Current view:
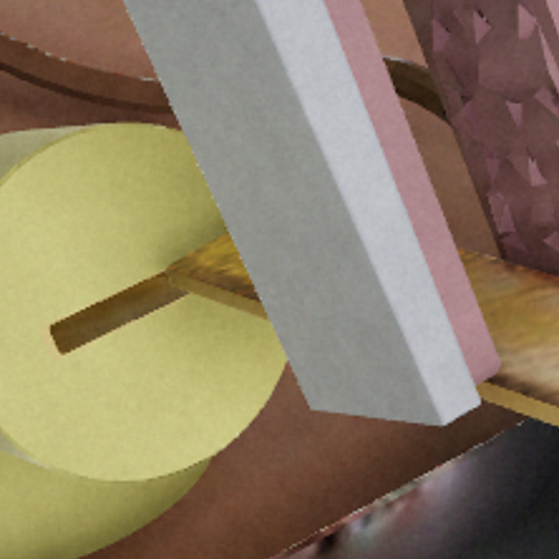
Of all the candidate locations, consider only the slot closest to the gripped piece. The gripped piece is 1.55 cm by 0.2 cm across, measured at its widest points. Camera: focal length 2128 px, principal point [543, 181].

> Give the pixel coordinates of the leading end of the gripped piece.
[229, 238]

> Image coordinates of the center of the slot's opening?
[133, 303]

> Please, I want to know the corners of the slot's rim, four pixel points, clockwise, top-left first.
[47, 326], [204, 251], [216, 281], [60, 356]

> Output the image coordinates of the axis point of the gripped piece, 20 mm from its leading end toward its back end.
[345, 275]

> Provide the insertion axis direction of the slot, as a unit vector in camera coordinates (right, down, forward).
[-0.50, 0.00, 0.86]

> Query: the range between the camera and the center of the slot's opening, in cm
20.3 cm

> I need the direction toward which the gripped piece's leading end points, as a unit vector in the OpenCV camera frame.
[-0.62, -0.14, 0.77]

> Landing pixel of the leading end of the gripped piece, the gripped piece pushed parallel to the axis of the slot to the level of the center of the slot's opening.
[215, 237]

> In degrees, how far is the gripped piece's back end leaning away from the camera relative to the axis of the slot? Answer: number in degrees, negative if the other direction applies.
9

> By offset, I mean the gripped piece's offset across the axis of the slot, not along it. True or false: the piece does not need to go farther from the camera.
True

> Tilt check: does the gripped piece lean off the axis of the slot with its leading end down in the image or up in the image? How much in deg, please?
7° up

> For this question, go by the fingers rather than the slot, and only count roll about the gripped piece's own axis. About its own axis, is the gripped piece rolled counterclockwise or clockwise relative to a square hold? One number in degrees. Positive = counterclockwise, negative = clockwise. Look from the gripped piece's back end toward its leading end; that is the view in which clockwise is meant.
1
